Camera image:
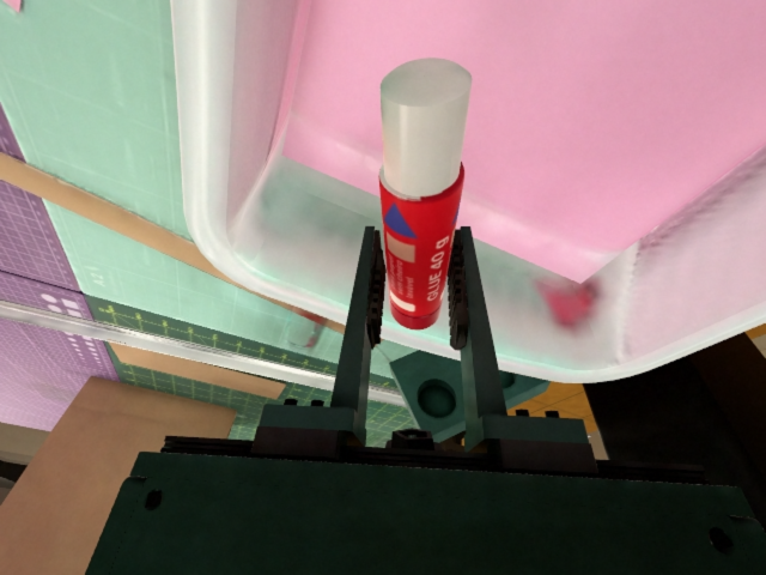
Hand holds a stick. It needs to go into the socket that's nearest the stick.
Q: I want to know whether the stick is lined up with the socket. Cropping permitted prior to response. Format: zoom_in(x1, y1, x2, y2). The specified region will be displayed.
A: zoom_in(200, 60, 640, 500)
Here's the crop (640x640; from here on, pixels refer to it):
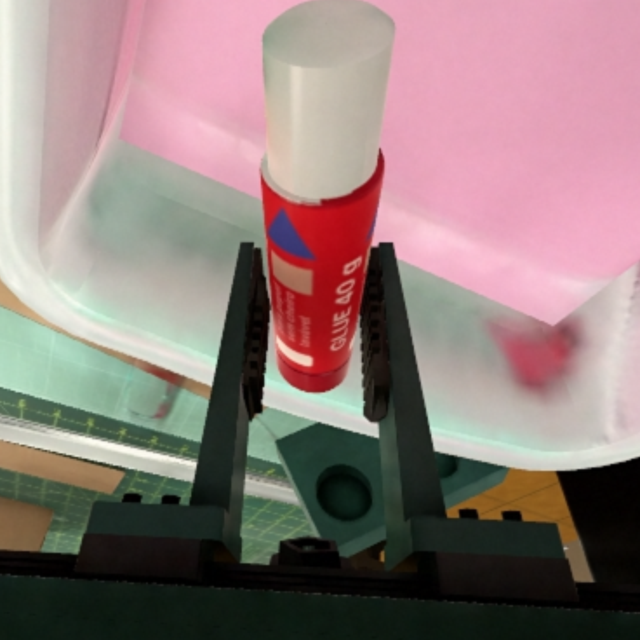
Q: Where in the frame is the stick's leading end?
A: [312, 359]
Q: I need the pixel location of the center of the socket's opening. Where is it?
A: [343, 491]
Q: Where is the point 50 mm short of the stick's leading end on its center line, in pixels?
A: [307, 273]
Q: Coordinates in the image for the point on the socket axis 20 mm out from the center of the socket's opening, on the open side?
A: [343, 473]
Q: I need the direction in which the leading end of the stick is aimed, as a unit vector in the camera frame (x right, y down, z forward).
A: [0.11, 0.55, 0.83]
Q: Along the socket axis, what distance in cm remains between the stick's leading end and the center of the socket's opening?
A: 10.3 cm
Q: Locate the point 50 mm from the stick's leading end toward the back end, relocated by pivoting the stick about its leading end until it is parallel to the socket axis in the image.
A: [302, 254]
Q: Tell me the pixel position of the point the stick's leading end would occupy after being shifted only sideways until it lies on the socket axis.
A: [340, 369]
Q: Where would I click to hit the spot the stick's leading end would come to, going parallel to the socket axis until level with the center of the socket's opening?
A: [324, 482]
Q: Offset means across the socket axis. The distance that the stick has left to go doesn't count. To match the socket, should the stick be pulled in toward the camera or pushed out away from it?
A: Pulled in
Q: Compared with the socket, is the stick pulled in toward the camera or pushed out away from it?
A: Pushed out
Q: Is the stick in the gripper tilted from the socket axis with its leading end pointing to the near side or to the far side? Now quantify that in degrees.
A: far side, 9.3°
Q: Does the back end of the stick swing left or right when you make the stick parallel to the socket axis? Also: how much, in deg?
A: left, 1.5°
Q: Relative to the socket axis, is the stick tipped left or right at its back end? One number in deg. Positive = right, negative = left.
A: 1.5
